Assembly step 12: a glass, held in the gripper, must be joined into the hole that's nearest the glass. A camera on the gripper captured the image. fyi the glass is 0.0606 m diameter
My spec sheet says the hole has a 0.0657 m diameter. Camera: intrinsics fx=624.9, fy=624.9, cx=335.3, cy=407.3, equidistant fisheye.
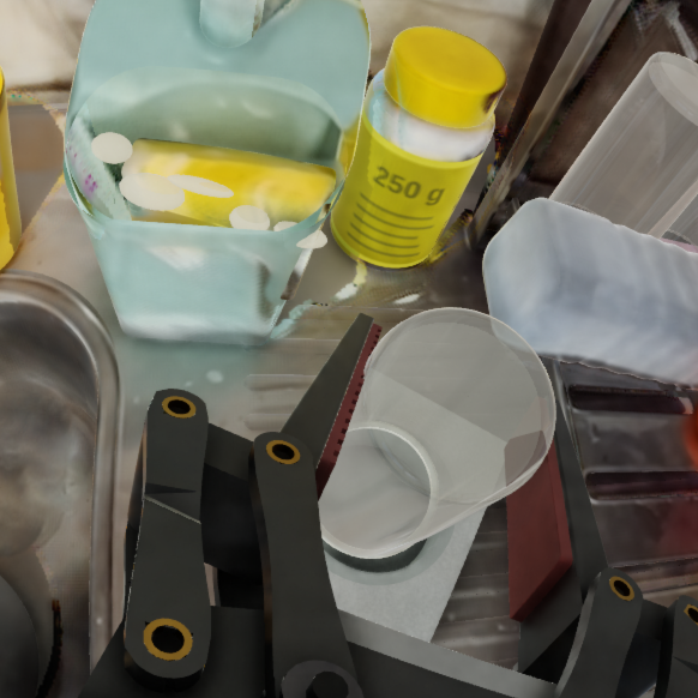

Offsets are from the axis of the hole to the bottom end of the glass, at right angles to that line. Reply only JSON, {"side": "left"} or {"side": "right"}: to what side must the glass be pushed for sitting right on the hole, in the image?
{"side": "right"}

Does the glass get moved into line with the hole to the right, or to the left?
right

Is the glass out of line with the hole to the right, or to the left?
left

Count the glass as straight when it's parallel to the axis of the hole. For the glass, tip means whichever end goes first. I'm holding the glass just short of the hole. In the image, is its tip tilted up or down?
Up

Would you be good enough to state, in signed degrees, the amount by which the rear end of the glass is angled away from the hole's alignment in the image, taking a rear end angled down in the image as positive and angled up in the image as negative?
+7.1°

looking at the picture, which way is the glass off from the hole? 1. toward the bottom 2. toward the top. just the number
2

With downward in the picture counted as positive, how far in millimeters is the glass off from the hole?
-3 mm

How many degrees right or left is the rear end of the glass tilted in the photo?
3.6° left.

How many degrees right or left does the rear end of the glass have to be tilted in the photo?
3.6° right.

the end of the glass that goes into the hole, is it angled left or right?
right
